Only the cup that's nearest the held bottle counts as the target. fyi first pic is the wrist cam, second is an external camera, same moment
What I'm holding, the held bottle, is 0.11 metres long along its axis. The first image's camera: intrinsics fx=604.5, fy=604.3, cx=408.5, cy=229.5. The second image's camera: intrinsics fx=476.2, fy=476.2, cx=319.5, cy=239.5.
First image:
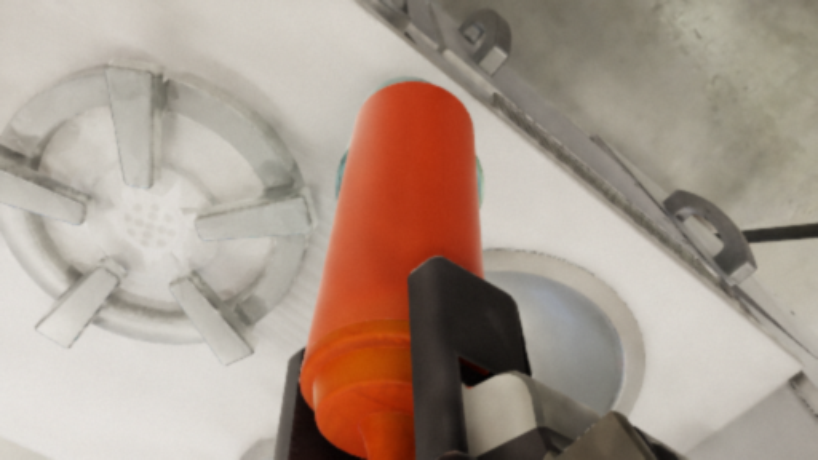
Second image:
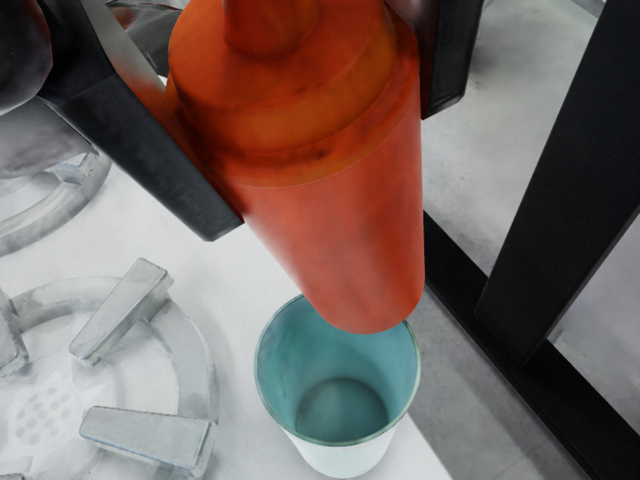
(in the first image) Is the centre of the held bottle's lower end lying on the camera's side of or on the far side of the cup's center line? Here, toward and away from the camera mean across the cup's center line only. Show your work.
The first image: leading end at [413, 133], cup at [409, 191]
The second image: leading end at [364, 277], cup at [336, 357]
Let g be the gap along the axis, d the offset away from the first image's camera, and s the offset to the right in the first image
s ≈ 2.3 mm
In the first image it looks -16.3 mm out along the axis: 0.42 g + 0.91 d - 0.01 s = -16.3
In the second image it looks 21.9 mm out along the axis: 0.39 g - 0.86 d - 0.34 s = 21.9
Solving: g = 9.3 mm, d = -22.2 mm
Final answer: camera's side

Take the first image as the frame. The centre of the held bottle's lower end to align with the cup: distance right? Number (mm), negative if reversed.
-2.3

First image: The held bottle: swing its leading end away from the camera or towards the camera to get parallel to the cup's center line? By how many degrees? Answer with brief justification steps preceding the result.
Leading end at [413, 133]
50 mm back along its center line: [404, 258]
If it were straight, that would be at [420, 212]
The difference has a component of 48.1 px away from the camera
At about 4.02 px/mm, that's 48.1 / 4.02 = 12.0 mm
Its back end leans asin(12.0 / 50) = 14° that way, so its leading end points towards the camera
Final answer: away, 14°
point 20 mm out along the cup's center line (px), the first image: [411, 220]
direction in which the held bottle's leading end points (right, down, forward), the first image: [0.05, -0.67, 0.74]
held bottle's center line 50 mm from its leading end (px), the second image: [332, 191]
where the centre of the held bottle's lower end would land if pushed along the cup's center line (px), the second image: [364, 293]
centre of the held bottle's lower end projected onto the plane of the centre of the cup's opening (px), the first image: [412, 123]
